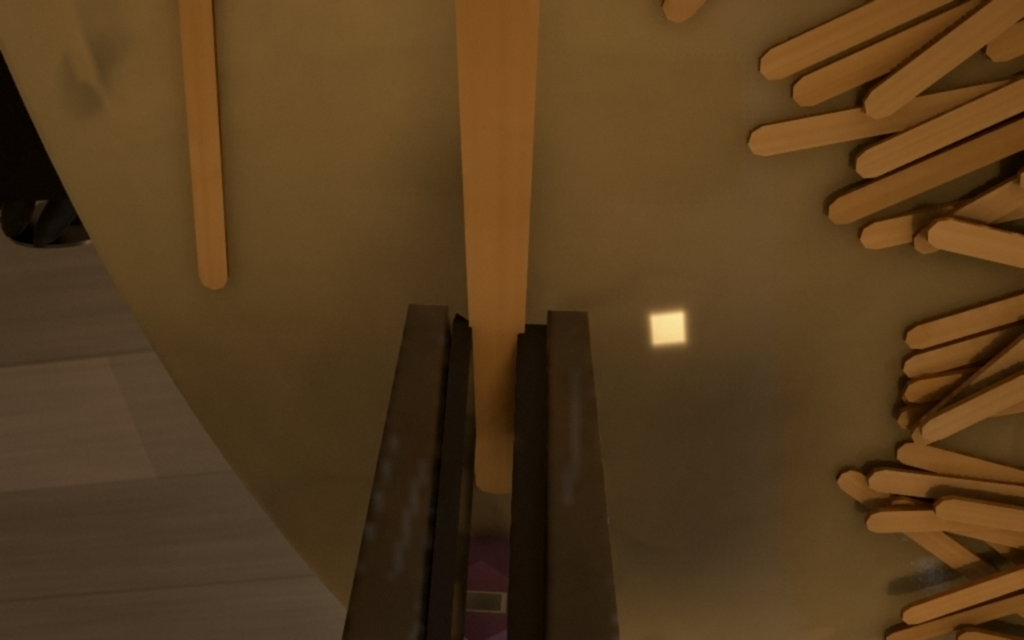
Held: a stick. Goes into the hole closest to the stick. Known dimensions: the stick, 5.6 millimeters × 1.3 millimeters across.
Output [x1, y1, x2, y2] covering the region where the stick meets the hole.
[260, 240, 660, 640]
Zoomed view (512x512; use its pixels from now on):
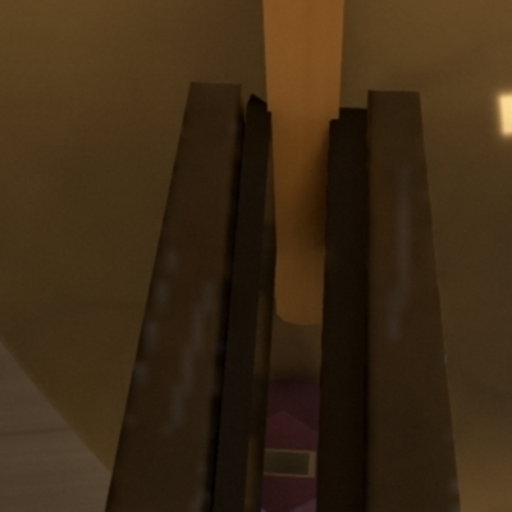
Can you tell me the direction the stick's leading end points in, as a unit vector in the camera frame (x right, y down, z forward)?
[-0.01, 0.56, 0.83]
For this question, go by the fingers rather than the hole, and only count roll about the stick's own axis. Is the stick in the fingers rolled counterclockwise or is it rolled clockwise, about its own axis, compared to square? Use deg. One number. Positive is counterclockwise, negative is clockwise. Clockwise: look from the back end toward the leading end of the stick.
-1
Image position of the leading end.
[303, 319]
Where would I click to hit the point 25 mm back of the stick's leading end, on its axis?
[303, 205]
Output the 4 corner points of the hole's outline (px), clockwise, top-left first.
[250, 450], [309, 453], [308, 475], [248, 471]
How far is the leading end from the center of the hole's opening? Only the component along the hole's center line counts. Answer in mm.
20.0 mm
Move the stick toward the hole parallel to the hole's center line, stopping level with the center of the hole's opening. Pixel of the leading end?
[299, 400]
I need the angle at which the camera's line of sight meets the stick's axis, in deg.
24
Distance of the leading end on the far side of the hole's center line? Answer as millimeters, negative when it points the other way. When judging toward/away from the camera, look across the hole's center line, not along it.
7.8
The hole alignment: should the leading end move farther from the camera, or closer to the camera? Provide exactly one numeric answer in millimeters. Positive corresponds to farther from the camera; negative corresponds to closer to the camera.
-7.8
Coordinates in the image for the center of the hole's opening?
[279, 462]
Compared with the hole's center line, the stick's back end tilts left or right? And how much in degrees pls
1 degree left
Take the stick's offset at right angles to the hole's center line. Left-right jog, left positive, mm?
2.2 mm
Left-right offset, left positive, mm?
-2.2 mm
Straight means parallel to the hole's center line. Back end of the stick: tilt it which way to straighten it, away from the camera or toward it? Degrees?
Away from the camera, 5°
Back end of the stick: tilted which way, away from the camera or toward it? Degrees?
Toward the camera, 5°
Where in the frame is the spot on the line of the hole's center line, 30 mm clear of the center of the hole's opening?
[280, 340]
